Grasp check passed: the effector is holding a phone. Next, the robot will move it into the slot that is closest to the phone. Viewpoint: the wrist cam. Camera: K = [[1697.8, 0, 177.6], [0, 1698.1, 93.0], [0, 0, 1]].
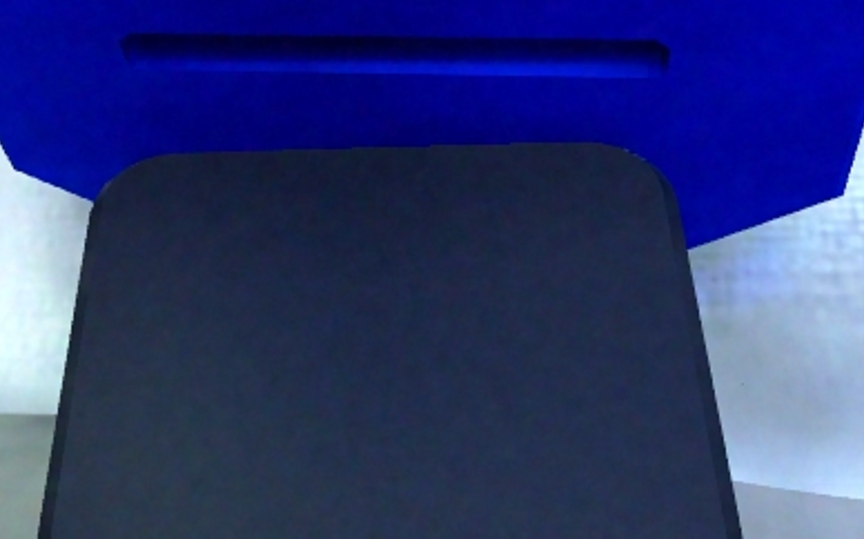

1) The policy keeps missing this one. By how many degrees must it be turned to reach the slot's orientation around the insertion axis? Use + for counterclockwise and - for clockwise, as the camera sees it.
2°

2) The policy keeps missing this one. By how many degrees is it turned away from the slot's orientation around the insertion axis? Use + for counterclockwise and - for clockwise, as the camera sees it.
-2°

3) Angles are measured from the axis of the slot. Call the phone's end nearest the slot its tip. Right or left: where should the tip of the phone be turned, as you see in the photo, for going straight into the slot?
right

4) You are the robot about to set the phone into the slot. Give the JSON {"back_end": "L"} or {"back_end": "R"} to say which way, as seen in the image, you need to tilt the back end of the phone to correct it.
{"back_end": "L"}

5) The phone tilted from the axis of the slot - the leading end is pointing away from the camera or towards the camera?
away

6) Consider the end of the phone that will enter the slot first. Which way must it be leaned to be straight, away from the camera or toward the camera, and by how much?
Toward the camera, 17°

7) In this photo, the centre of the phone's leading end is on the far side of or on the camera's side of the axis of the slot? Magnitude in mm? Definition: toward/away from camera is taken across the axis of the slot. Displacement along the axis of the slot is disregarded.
0.2 mm to the far side
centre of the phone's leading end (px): (376,161)
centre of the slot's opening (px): (386,55)
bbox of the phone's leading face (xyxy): [142, 133, 622, 186]
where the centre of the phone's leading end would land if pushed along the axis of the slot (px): (386,56)
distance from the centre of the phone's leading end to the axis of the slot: 0.2 mm
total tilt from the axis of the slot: 17°
